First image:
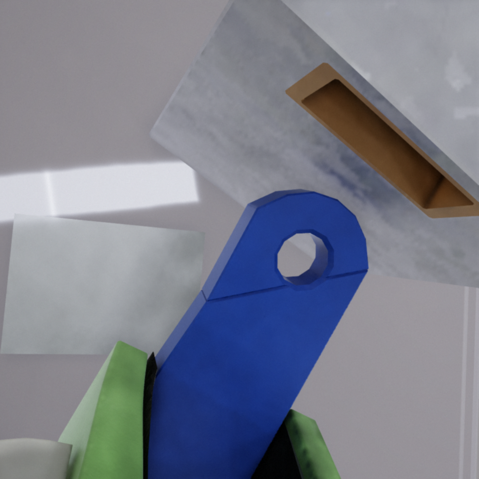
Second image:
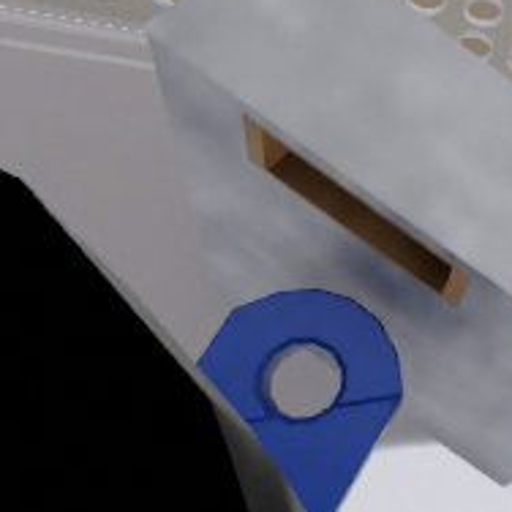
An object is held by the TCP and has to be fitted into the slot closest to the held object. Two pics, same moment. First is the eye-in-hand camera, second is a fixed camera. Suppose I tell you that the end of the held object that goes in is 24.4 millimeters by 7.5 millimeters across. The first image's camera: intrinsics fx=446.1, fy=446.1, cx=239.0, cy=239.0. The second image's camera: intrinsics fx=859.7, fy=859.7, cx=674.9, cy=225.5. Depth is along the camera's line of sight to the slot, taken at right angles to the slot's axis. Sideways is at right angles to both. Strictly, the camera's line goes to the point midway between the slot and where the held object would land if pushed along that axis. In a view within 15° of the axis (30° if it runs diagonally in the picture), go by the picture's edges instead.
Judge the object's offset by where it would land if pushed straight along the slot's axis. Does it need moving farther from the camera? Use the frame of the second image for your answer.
No.
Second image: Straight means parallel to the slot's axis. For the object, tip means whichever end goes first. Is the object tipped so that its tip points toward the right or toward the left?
Its tip points toward the left.
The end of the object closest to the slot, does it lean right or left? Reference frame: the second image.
It leans left.
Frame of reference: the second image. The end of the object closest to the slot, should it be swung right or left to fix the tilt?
It should be swung right.
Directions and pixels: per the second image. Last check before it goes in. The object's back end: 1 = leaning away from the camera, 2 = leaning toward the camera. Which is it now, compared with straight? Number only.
1
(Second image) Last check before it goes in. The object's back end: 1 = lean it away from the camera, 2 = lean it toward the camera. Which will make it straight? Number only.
2
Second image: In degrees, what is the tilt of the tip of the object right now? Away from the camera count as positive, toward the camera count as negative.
-11°
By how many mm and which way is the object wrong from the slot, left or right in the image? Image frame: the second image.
7.7 mm right
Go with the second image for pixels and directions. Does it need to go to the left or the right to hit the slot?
left
